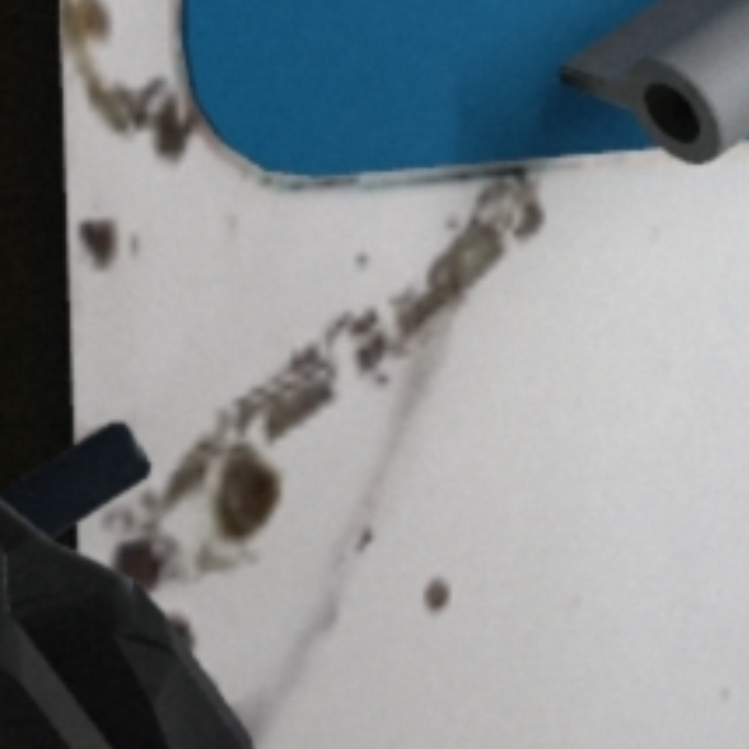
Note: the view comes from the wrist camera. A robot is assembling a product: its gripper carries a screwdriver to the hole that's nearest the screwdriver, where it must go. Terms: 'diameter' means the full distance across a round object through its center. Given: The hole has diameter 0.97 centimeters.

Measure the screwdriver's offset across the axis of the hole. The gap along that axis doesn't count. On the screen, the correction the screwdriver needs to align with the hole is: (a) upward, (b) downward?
(b) downward
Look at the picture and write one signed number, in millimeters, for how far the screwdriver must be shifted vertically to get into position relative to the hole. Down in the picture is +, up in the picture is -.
+3.5 mm
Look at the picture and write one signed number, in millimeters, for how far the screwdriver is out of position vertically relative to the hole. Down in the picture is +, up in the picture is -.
-3.5 mm
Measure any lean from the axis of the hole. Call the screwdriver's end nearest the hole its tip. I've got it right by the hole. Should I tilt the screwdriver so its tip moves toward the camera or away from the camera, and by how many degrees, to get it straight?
Tip away from the camera, 12°
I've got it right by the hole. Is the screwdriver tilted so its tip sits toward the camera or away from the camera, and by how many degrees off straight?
Tip toward the camera, 12°
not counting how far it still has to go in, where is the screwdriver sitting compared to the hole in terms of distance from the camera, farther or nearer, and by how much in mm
farther, 6.0 mm
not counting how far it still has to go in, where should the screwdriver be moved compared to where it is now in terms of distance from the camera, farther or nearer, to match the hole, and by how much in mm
nearer, 6.0 mm
